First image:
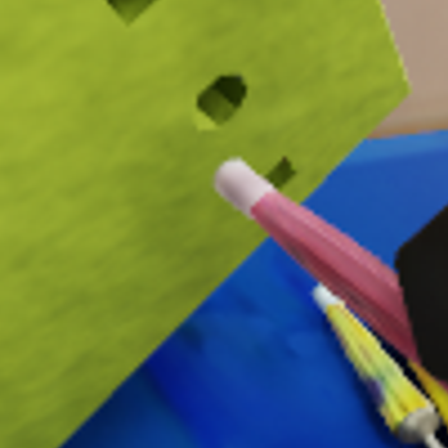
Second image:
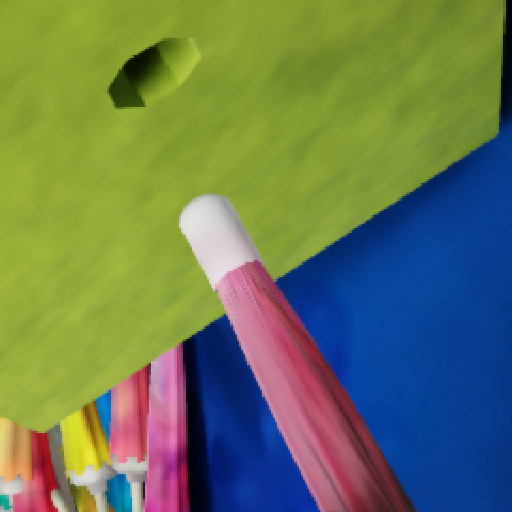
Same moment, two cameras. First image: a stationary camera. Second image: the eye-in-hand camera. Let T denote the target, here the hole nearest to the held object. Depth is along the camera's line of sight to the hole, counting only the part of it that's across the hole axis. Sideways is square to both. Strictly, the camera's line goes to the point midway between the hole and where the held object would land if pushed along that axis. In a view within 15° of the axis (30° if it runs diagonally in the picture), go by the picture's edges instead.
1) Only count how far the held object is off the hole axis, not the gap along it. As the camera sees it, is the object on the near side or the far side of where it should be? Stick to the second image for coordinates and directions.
the far side
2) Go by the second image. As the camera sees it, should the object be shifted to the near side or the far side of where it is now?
the near side
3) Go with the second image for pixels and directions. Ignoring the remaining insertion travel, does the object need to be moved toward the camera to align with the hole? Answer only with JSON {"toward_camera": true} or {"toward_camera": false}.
{"toward_camera": true}
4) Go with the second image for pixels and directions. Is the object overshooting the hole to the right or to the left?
left
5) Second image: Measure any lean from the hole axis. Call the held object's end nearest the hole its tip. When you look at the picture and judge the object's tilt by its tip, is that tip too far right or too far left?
The tip is too far right.
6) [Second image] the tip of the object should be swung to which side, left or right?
left
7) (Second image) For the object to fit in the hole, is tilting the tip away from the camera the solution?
No
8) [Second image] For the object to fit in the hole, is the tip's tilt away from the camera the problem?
Yes
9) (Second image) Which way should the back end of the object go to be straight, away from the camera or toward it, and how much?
Away from the camera, 3 degrees.
